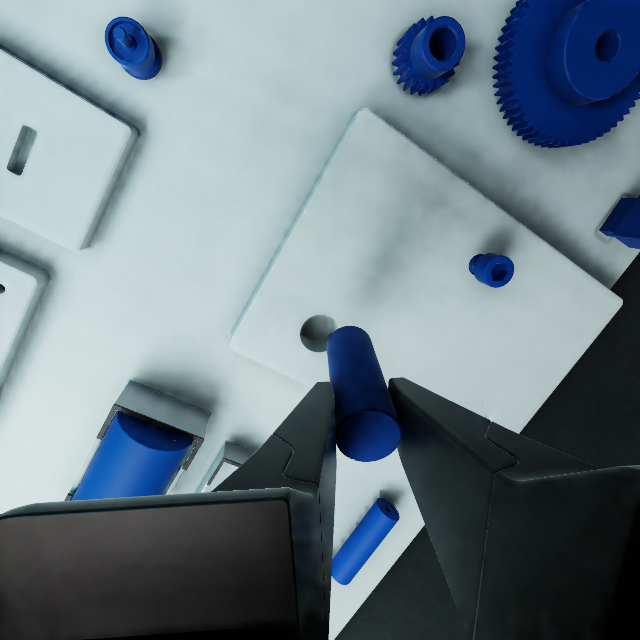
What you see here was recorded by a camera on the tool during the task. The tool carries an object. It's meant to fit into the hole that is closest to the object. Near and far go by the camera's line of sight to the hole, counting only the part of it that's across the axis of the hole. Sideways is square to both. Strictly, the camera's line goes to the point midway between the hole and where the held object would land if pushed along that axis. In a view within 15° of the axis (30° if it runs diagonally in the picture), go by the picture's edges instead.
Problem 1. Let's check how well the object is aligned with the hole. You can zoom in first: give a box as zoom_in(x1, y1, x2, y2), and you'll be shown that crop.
zoom_in(220, 240, 460, 480)
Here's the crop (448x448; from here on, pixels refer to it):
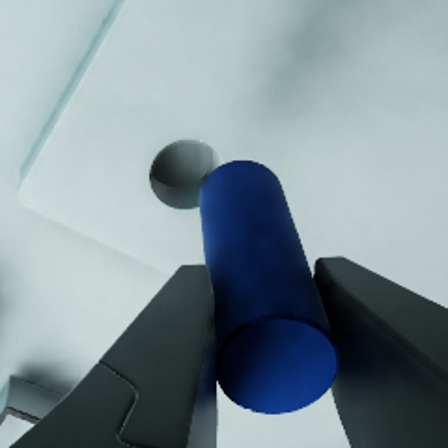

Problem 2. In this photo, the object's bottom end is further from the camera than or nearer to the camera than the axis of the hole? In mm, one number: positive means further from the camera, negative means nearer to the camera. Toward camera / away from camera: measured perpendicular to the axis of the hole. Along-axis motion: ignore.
-1

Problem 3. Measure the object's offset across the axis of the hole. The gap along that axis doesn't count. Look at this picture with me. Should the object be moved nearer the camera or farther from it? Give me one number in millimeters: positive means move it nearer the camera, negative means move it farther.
-1 mm

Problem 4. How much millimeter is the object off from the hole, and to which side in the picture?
8 mm to the right

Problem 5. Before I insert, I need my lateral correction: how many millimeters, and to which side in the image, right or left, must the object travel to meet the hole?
8 mm, left

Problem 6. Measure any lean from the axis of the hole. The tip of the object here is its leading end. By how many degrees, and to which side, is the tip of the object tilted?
8° to the right

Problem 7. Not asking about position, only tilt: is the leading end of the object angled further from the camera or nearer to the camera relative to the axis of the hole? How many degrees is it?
1 degree nearer
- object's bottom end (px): (240, 197)
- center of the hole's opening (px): (187, 175)
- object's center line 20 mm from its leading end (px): (252, 251)
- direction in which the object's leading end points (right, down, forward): [-0.03, -0.38, 0.92]
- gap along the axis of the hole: 25 mm
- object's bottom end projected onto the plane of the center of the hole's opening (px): (216, 154)
